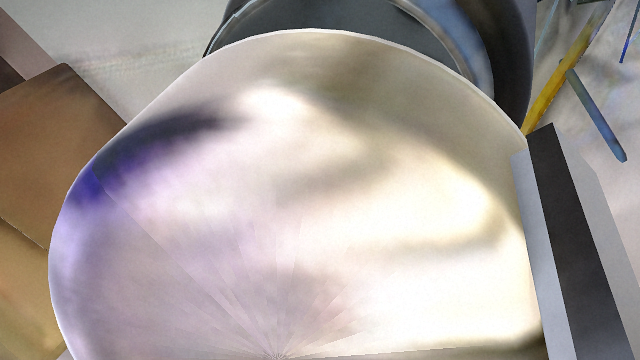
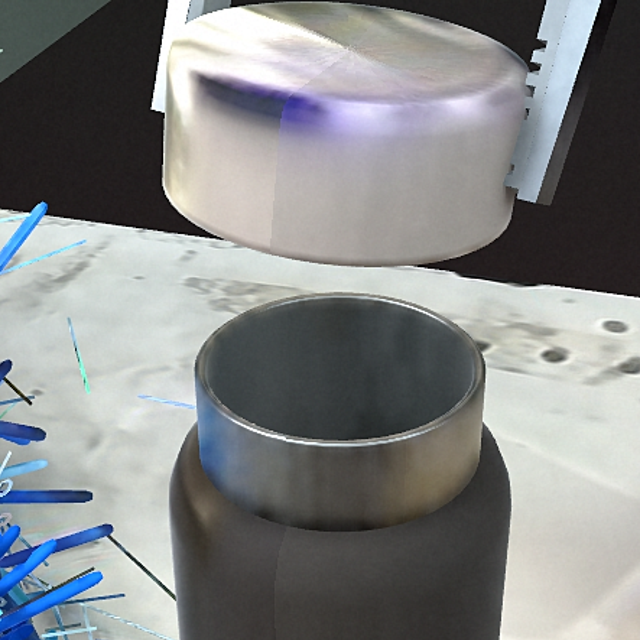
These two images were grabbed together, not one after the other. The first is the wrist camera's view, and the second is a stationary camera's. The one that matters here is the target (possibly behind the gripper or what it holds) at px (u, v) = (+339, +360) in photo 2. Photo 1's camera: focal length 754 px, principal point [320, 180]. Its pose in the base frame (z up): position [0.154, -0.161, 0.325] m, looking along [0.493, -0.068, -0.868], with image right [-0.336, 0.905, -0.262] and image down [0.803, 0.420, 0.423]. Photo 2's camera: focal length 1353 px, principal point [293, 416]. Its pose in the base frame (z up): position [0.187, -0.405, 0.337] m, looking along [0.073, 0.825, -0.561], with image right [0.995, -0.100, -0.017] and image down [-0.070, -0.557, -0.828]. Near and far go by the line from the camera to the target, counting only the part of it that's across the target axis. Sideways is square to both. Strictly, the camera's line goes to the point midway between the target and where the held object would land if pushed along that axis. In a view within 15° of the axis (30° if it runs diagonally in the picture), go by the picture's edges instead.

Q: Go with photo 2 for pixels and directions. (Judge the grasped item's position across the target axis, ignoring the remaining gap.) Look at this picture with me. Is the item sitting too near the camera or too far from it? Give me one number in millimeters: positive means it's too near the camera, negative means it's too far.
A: -9.7 mm
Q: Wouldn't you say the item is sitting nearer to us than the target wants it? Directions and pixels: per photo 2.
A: No
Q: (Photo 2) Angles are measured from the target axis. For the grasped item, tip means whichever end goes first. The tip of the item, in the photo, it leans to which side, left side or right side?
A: left
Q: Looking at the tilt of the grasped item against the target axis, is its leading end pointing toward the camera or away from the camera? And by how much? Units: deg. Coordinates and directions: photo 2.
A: 2° toward
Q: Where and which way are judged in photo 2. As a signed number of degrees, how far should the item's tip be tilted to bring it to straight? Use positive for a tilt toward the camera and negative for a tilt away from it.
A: -2°
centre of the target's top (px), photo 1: [332, 129]
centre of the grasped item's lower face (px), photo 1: [334, 237]
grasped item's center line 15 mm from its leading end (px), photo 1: [306, 297]
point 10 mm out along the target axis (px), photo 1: [319, 149]
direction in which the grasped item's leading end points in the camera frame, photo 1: [0.28, -0.51, 0.82]
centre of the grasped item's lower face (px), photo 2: [337, 188]
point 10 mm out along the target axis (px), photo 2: [339, 317]
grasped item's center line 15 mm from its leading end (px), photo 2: [345, 114]
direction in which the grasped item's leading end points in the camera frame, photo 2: [-0.08, 0.84, 0.54]
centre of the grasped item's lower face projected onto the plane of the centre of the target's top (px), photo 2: [337, 336]
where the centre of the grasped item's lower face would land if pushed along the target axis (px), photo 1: [376, 153]
